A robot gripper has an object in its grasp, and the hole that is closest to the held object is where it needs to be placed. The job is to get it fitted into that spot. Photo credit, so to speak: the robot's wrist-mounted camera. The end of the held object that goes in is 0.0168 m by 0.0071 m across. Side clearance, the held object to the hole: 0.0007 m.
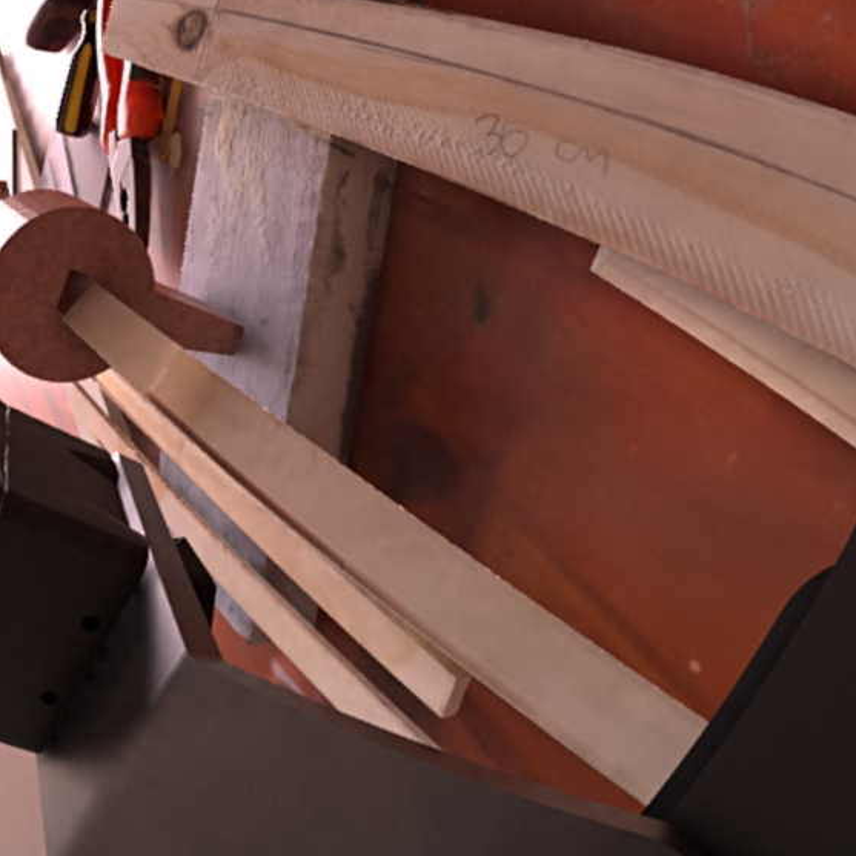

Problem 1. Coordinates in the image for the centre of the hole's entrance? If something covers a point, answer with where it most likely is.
(72, 297)

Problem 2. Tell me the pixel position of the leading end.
(82, 304)

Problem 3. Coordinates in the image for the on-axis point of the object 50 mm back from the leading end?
(155, 366)

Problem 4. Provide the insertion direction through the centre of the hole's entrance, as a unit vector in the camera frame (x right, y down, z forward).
[-0.51, -0.28, 0.81]

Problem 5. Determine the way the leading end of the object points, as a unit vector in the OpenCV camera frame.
[-0.60, -0.36, 0.72]

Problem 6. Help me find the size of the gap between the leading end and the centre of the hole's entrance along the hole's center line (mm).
0.6 mm

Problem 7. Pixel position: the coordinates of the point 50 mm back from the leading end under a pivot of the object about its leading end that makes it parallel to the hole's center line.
(138, 352)

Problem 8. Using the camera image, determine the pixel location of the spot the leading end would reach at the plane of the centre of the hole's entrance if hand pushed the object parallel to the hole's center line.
(82, 304)

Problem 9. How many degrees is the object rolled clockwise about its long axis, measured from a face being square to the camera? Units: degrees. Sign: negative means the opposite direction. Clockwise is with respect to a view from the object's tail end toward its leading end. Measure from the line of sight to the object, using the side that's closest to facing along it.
4.4

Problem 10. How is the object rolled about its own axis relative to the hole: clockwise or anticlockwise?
clockwise

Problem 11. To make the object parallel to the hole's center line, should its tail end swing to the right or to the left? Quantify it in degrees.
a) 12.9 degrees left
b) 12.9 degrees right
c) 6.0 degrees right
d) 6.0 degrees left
d

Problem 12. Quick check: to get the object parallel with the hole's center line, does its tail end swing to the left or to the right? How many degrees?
left, 6.0 degrees

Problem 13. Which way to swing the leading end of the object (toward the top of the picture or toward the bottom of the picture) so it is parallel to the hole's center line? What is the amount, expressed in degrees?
down, 6.1 degrees

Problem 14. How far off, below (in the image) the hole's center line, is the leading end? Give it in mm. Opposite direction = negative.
2.9

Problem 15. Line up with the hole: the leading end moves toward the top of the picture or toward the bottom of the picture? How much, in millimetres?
up, 2.9 mm
